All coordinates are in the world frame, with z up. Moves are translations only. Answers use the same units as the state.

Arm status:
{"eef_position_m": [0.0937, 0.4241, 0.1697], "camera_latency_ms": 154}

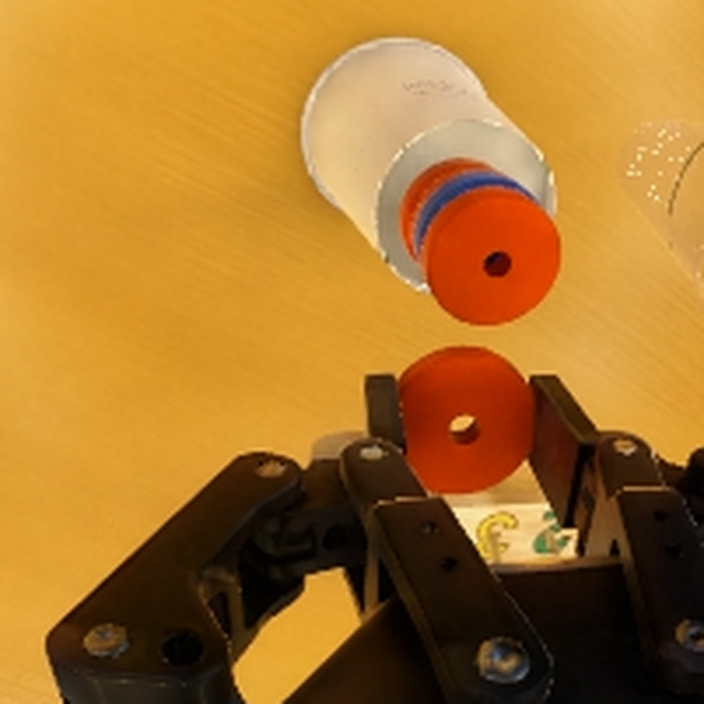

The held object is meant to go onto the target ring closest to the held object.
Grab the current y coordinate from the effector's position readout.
0.4241
